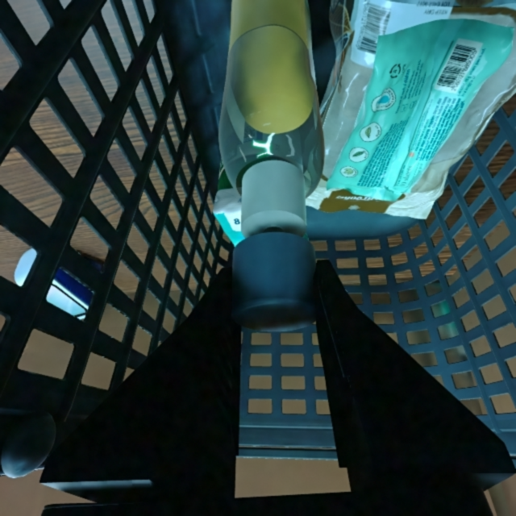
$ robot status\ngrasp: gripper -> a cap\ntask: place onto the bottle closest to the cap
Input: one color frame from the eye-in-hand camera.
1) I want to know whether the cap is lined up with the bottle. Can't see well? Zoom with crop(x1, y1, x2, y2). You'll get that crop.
crop(170, 160, 350, 340)
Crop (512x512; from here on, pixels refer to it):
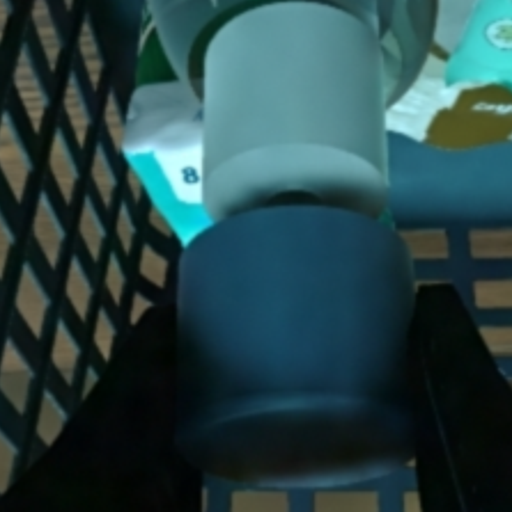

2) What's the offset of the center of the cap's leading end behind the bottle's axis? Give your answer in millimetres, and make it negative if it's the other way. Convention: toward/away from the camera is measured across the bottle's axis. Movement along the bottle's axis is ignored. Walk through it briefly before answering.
Leading end at (295, 271), bottle at (294, 206)
Gap along the axis ≈ 8.6 mm
Pushed straight on, it lands at (294, 218)
Its miss has a component of 12.4 px away from the viewer
Scale that way ≈ 3.84 px/mm
Offset = 12.4 / 3.84 = 3.2 mm
Answer: +3.2
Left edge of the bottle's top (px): (200, 207)
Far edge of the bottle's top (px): (295, 253)
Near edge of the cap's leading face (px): (294, 205)
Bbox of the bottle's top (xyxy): [200, 149, 389, 253]
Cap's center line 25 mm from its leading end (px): (299, 443)
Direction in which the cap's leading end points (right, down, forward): [0.00, -0.87, 0.50]
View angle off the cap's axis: 60 deg
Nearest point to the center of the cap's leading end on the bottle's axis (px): (295, 259)
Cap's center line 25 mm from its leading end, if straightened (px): (296, 445)
